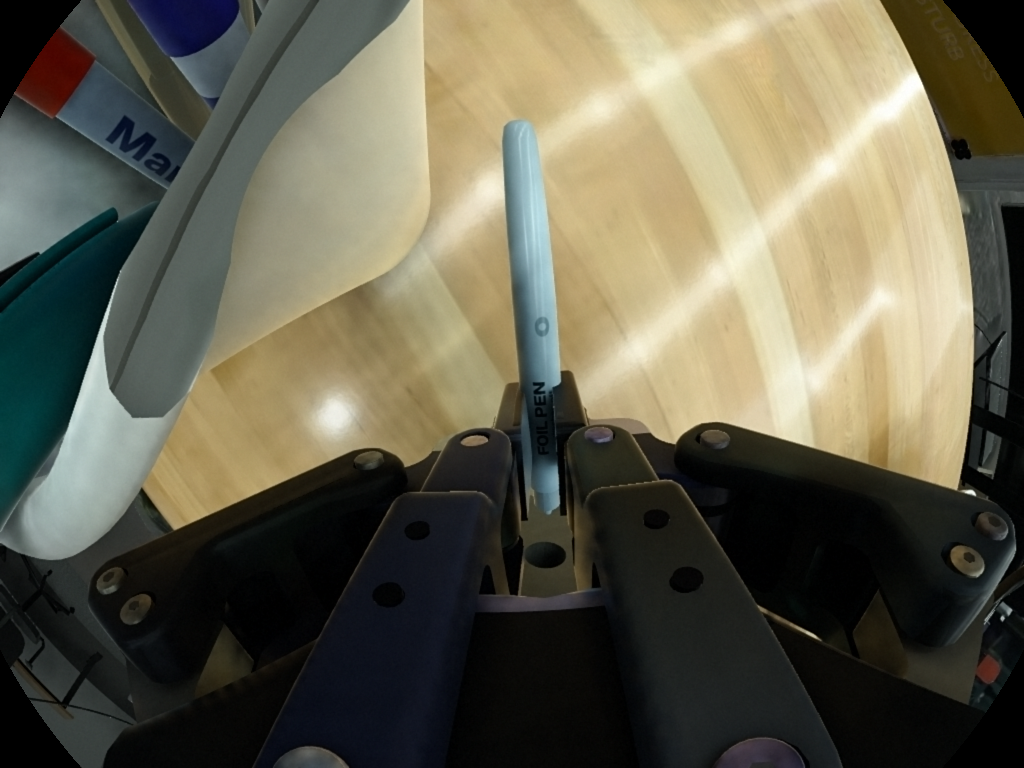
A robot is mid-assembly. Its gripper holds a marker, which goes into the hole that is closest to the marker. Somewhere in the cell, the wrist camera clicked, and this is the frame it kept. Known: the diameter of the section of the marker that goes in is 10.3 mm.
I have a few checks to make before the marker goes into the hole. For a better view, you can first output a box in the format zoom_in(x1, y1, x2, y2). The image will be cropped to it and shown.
zoom_in(440, 390, 630, 580)
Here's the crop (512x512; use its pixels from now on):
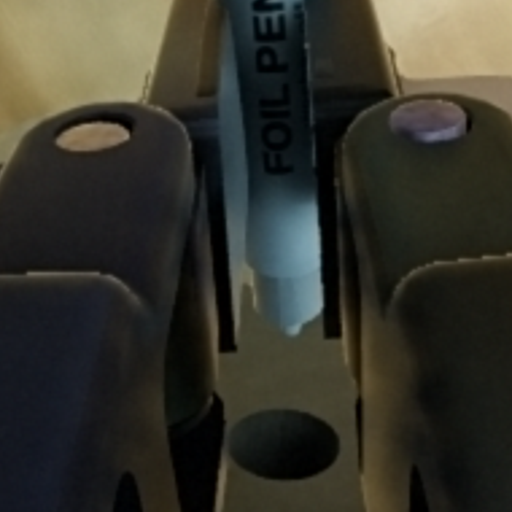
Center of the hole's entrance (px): (283, 443)
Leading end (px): (291, 332)
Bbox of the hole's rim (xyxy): [226, 408, 340, 480]
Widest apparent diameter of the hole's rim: 114 px
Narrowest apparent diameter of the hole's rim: 71 px
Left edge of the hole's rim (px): (226, 439)
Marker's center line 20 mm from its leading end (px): (284, 210)
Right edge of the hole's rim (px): (340, 446)
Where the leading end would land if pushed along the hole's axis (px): (284, 433)
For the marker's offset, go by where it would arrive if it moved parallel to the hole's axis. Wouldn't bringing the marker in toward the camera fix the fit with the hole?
Yes
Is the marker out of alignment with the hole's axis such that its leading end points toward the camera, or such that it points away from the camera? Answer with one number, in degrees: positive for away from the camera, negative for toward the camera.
+14
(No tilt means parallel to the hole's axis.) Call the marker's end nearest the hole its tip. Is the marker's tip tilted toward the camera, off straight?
No.
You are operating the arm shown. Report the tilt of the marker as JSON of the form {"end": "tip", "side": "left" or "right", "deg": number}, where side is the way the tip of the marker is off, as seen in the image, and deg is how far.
{"end": "tip", "side": "right", "deg": 4}
